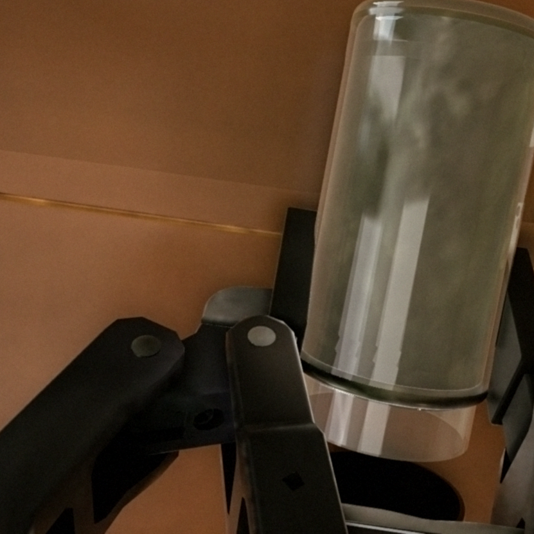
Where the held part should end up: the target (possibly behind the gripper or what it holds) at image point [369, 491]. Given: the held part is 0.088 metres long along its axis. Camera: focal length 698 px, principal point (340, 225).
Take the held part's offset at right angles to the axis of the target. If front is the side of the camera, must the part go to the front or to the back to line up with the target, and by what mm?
To the back, 7 mm.
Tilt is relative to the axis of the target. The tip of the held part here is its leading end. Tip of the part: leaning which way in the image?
Left
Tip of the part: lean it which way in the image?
Right
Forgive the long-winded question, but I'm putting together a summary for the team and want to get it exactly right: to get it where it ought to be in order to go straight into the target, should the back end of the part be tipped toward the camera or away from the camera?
Toward
